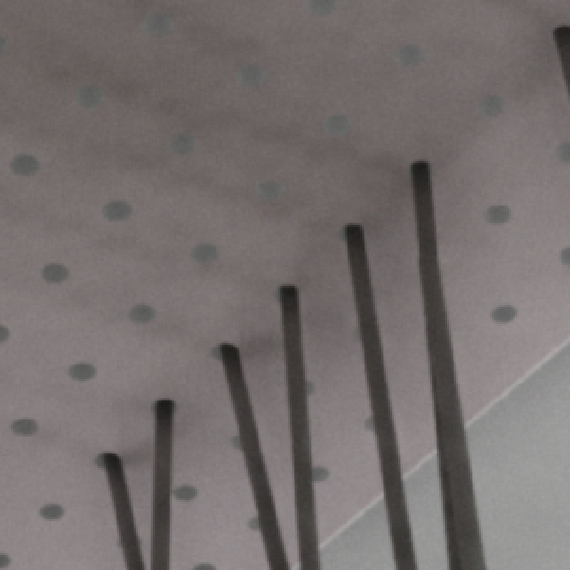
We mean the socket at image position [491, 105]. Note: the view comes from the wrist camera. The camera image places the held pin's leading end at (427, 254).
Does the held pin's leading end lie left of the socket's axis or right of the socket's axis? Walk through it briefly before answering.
Leading end at (427, 254), socket at (491, 105)
Gap along the axis ≈ 18.5 mm
Pushed straight in, it lands at (405, 104)
Its miss has a component of 84.0 px left
Scale that way ≈ 11.24 px/mm
Offset = 84.0 / 11.24 = 7.5 mm
=> left
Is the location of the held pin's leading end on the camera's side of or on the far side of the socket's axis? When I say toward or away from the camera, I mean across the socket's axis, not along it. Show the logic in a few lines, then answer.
Leading end at (427, 254), socket at (491, 105)
Gap along the axis ≈ 18.5 mm
Pushed straight in, it lands at (405, 104)
Its miss has a component of 14.8 px towards the camera
Scale that way ≈ 8.23 px/mm
Offset = 14.8 / 8.23 = 1.8 mm
=> camera's side
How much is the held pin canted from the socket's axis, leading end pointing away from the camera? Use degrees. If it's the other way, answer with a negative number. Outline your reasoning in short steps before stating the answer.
If it were straight, the held pin would be seen about 47° from end-on
It's seen about 43° from end-on
Its rear end leans 47 - 43 = 4° towards the camera, so its leading end points away from the camera
=> 4
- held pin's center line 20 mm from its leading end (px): (453, 433)
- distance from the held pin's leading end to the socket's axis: 7.7 mm
